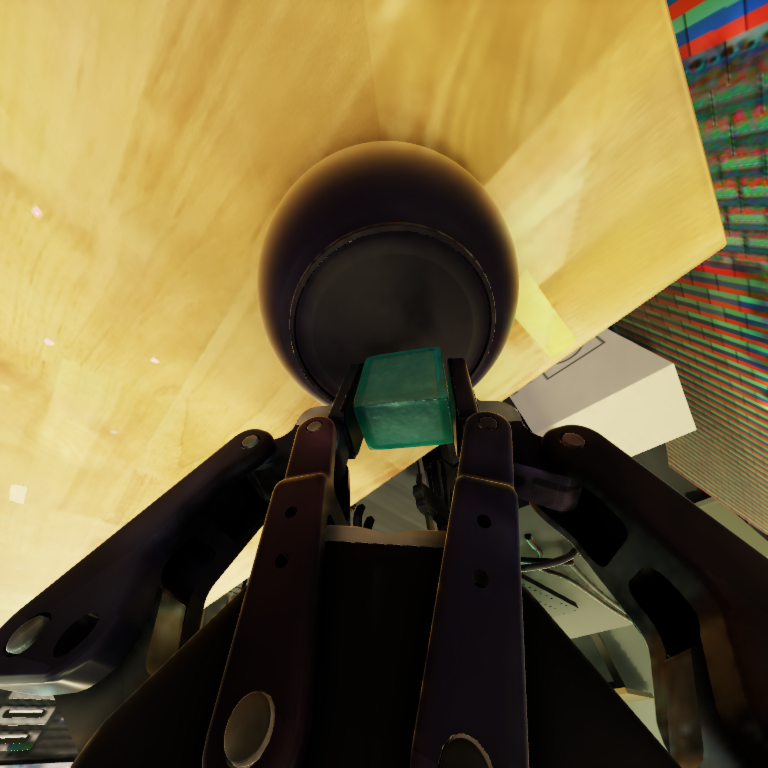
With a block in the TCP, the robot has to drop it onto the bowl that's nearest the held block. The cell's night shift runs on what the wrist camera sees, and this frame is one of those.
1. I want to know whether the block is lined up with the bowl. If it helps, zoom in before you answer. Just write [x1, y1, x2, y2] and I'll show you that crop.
[230, 90, 610, 470]
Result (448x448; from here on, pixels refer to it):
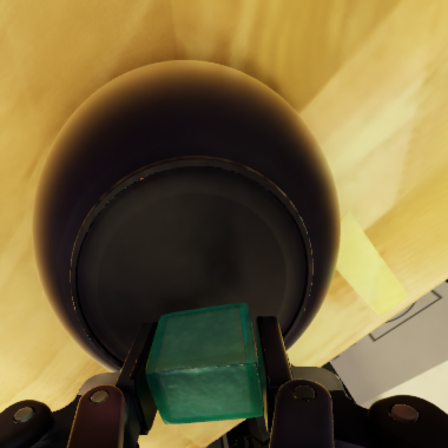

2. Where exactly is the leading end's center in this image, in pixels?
(209, 334)

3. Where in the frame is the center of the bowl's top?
(192, 295)

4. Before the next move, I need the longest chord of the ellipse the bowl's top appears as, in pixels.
231

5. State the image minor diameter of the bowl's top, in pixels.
214

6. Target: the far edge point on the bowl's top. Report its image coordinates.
(209, 379)

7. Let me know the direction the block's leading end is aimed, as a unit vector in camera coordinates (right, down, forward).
[0.10, -0.58, 0.80]

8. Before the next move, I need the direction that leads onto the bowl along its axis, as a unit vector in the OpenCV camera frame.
[-0.05, -0.57, 0.82]

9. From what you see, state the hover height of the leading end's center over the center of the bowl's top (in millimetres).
22.1

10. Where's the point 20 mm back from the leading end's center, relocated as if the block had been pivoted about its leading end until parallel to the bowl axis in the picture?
(216, 366)

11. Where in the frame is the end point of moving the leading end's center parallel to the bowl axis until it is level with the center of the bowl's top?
(203, 308)

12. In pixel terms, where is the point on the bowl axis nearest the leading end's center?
(197, 321)

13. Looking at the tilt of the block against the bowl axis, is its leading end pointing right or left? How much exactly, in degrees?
8.6° right

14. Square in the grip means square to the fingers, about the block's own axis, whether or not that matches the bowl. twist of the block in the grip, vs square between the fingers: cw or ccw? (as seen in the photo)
ccw

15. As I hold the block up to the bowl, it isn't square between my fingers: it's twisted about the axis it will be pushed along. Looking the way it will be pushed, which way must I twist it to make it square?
Clockwise

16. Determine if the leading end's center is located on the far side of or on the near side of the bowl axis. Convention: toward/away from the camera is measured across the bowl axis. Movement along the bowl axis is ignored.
far side

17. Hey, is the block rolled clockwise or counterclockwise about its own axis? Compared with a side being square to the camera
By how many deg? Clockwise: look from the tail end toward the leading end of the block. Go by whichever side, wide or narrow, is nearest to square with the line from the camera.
13.7° counterclockwise
